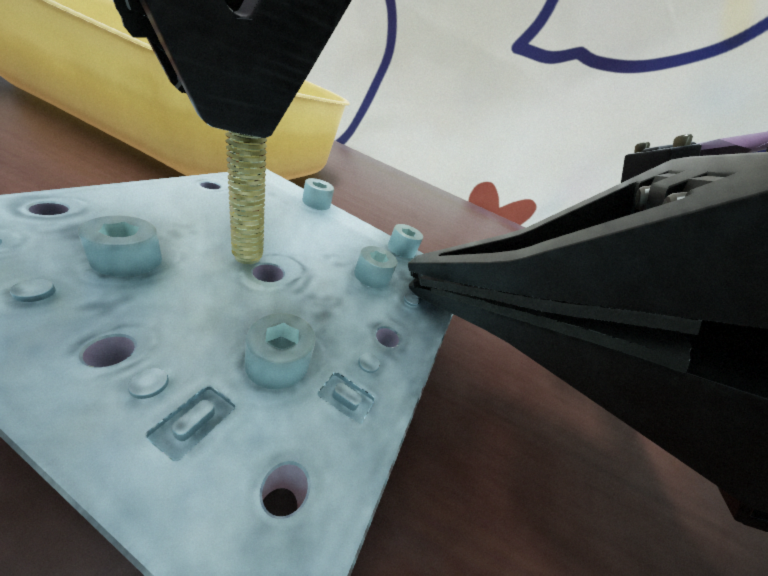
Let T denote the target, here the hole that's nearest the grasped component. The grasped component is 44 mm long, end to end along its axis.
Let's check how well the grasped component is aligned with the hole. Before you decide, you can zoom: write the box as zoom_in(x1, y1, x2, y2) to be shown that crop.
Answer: zoom_in(200, 130, 360, 290)
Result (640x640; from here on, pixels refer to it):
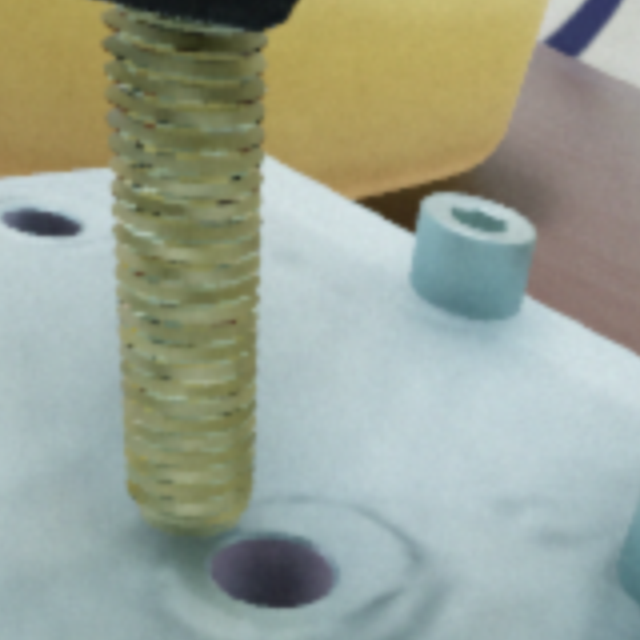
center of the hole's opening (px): (274, 568)
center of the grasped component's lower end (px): (194, 514)
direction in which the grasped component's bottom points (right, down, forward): [-0.29, 0.75, 0.59]
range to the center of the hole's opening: 8.3 cm
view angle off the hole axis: 52°
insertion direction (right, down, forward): [-0.32, 0.75, 0.57]
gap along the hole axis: 2 mm
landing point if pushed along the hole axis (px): (193, 532)
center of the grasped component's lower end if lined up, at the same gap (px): (276, 551)
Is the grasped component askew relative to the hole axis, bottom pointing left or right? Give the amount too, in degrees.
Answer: right, 2°
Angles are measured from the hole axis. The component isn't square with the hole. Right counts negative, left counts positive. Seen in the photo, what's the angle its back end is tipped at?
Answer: 2°
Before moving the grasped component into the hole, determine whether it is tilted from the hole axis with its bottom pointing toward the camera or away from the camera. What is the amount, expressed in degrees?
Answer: 0°
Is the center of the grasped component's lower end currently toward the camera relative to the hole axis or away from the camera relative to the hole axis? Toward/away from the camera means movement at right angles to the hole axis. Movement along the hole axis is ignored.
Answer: away
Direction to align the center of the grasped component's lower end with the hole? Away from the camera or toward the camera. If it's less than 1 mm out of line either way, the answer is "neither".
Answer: toward
